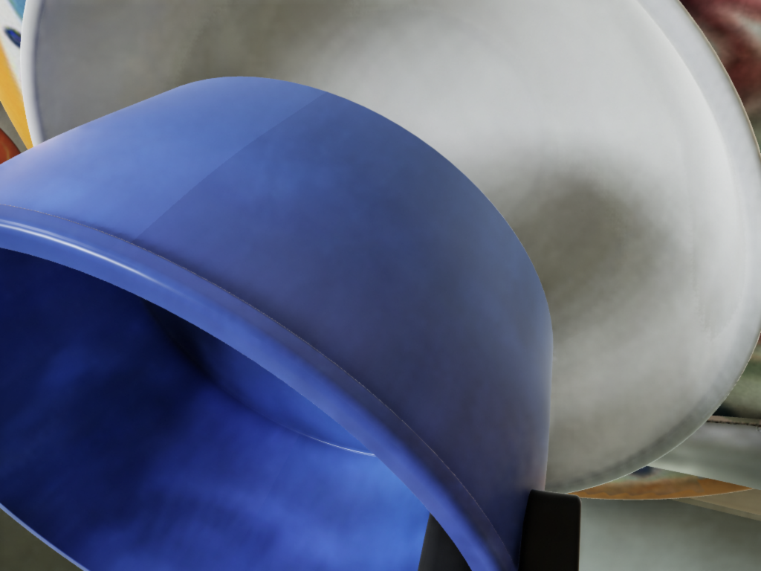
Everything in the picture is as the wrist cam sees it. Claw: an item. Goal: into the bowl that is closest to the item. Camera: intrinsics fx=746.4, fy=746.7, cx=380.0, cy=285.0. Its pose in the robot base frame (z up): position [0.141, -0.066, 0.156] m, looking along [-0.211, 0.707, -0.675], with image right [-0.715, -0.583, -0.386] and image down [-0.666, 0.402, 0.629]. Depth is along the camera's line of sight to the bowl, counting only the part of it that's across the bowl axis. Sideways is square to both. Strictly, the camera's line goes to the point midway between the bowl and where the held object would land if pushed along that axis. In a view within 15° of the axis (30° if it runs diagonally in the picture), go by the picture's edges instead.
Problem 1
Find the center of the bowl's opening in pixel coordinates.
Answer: (346,252)
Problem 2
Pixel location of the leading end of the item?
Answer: (315,297)
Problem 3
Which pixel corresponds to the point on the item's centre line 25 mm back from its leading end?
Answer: (251,391)
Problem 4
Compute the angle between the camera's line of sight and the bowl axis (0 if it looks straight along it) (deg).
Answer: 47
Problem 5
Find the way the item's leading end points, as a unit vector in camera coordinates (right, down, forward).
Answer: [0.38, -0.64, 0.66]
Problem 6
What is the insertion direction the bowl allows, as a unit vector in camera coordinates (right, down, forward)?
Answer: [0.39, -0.63, 0.68]
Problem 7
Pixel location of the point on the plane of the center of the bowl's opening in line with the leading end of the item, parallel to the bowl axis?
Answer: (326,281)
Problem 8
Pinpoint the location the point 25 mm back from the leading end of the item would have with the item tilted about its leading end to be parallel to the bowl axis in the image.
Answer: (250,390)
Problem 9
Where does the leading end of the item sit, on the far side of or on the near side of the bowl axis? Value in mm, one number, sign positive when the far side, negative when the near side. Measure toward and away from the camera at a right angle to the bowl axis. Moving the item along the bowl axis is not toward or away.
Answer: +10.4
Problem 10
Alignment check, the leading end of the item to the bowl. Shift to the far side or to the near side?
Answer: near side
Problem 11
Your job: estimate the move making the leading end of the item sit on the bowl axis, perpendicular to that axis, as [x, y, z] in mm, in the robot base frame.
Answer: [2.1, -10.1, 0.0]
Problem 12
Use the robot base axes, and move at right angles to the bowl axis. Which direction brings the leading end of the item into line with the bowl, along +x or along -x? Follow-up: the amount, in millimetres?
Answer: 2.1 mm +x
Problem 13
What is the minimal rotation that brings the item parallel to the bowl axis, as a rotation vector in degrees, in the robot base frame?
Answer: [1, 1, 0]
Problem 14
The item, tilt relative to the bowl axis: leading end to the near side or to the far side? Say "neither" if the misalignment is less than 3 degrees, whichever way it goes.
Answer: neither
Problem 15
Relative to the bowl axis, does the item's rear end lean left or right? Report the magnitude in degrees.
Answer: 1 degree right
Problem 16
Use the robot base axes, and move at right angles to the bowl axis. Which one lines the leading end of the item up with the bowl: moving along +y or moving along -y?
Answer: -y
